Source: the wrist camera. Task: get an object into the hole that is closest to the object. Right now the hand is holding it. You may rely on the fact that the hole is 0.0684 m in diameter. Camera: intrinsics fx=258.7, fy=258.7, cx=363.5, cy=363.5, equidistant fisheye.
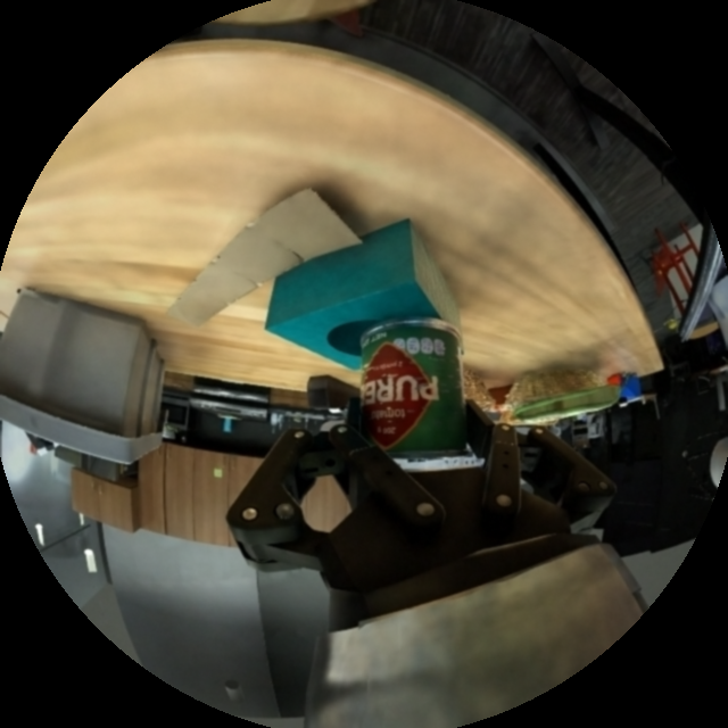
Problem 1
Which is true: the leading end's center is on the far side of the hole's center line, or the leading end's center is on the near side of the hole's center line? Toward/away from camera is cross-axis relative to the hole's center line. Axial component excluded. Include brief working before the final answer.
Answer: Leading end at [410, 340], hole at [375, 342]
Gap along the axis ≈ 2.1 mm
Pushed straight in, it lands at [410, 337]
Its miss has a component of 4.3 px to the near side
Scale that way ≈ 0.56 px/mm
Offset = 4.3 / 0.56 = 7.7 mm
Final answer: near side

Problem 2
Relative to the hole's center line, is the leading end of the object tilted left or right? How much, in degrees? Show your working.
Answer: Leading end at [410, 340]
50 mm back along its center line: [412, 415]
If it were straight, that would be at [411, 415]
The difference has a component of 0.8 px right
At about 1.6 px/mm, that's 0.8 / 1.6 = 0.5 mm
Its tail end leans asin(0.5 / 50) = 1° that way, so its leading end points left
Final answer: left, 1 degree

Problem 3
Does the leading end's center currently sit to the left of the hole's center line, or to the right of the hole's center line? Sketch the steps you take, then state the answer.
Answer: Leading end at [410, 340], hole at [375, 342]
Gap along the axis ≈ 2.1 mm
Pushed straight in, it lands at [410, 337]
Its miss has a component of 35.1 px right
Scale that way ≈ 1.45 px/mm
Offset = 35.1 / 1.45 = 24.2 mm
Final answer: right
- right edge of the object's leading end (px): [459, 340]
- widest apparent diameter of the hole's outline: 97 px
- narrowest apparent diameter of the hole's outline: 38 px
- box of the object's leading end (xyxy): [360, 316, 460, 357]
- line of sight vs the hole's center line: 68 degrees
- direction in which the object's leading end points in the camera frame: [0.03, -0.95, 0.32]
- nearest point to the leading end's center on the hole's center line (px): [375, 344]
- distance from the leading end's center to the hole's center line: 25.4 mm
